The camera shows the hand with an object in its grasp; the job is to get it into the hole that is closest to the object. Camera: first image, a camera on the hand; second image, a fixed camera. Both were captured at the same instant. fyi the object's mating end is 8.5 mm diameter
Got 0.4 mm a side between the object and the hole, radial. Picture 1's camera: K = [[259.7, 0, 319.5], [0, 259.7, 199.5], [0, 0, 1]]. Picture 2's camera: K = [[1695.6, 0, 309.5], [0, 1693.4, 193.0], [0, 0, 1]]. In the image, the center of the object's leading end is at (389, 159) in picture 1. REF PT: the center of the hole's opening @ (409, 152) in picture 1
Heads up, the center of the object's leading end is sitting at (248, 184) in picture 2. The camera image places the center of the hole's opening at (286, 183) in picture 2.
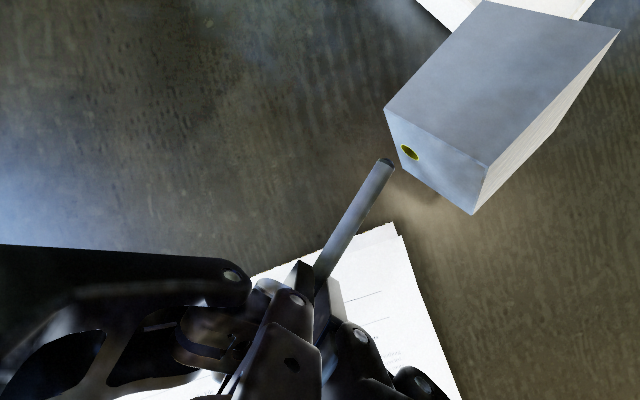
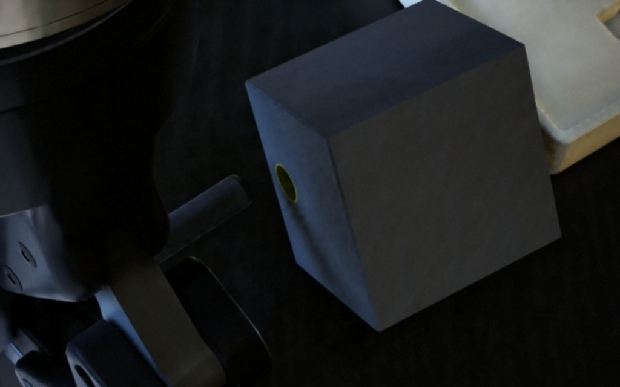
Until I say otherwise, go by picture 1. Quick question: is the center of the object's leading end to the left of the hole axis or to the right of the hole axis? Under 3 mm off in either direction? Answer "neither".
Left
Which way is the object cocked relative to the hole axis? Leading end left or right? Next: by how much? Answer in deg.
Left, 11 degrees
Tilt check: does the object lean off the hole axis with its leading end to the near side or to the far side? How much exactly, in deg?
Far side, 5 degrees
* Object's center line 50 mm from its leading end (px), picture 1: (329, 257)
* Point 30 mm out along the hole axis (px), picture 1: (362, 202)
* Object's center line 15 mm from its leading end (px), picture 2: (200, 215)
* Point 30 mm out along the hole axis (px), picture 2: (175, 236)
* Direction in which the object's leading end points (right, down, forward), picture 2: [0.74, -0.49, 0.47]
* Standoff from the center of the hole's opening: 8.0 mm
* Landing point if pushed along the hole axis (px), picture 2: (277, 171)
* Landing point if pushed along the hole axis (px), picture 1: (402, 146)
